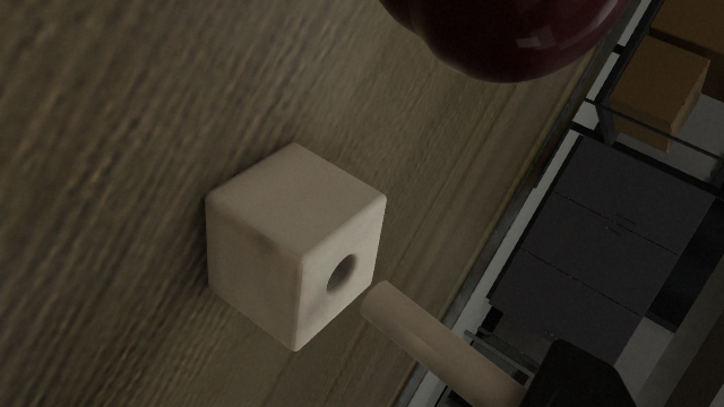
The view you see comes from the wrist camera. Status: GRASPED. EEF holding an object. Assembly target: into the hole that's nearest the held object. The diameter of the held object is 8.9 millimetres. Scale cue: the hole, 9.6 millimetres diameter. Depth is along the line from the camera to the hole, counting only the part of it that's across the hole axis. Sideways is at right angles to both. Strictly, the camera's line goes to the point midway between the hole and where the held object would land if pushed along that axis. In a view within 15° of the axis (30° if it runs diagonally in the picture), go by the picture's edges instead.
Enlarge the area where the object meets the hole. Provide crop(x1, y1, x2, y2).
crop(260, 167, 500, 407)
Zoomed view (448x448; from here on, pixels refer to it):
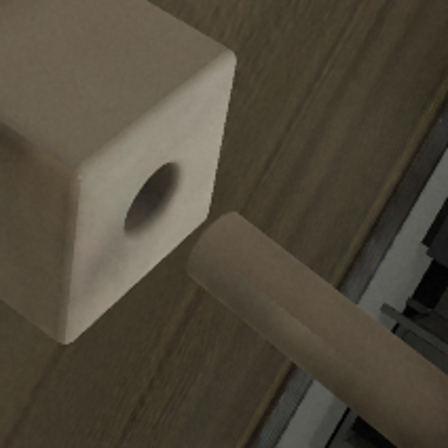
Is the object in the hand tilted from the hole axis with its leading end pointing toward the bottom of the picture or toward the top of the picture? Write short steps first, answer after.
Leading end at (211, 242)
30 mm back along its center line: (427, 415)
If it were straight, that would be at (441, 396)
The difference has a component of 23.0 px toward the bottom of the picture
At about 9.83 px/mm, that's 23.0 / 9.83 = 2.3 mm
Its rear end leans asin(2.3 / 30) = 4° that way, so its leading end points toward the top of the picture
=> up
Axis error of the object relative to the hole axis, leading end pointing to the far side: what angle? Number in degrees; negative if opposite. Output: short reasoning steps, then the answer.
If it were straight, the object would be seen about 72° from end-on
It's seen about 69° from end-on
Its rear end leans 72 - 69 = 3° to the near side, so its leading end points to the far side
=> 3
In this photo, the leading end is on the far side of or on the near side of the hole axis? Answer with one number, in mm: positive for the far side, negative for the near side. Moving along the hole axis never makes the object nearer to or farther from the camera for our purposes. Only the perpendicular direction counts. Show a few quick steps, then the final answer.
Leading end at (211, 242), hole at (154, 201)
Gap along the axis ≈ 9.8 mm
Pushed straight in, it lands at (144, 197)
Its miss has a component of 10.9 px to the near side
Scale that way ≈ 3.17 px/mm
Offset = 10.9 / 3.17 = 3.4 mm
=> -3.4
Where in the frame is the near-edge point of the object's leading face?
(199, 234)
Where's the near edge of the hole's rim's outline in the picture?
(141, 192)
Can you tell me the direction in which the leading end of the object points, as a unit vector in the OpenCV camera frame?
[-0.73, -0.52, 0.44]
